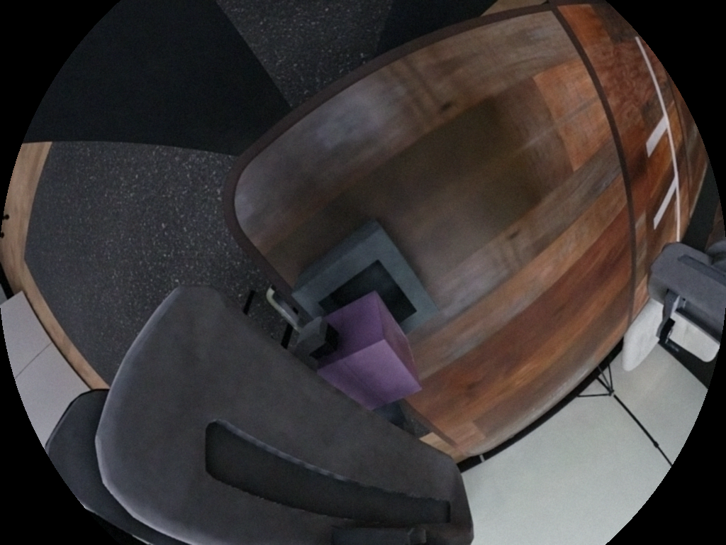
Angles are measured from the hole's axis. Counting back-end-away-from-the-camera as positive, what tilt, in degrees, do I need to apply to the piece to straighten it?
-3 degrees

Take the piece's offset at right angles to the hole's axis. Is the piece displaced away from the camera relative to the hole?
Yes

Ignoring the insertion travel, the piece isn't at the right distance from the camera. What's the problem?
It's too far from the camera.

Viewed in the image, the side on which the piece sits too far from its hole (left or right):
Left

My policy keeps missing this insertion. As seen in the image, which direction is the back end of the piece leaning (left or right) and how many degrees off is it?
Left, 3 degrees

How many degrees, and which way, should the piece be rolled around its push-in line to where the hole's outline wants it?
6° counterclockwise.

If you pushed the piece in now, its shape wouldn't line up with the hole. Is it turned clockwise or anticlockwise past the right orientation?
It's turned clockwise past it.

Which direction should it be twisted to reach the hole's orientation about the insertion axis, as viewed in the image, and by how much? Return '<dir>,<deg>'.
counterclockwise,6

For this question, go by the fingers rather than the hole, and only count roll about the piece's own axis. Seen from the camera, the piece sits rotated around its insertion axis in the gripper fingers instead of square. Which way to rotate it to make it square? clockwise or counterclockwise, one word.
counterclockwise
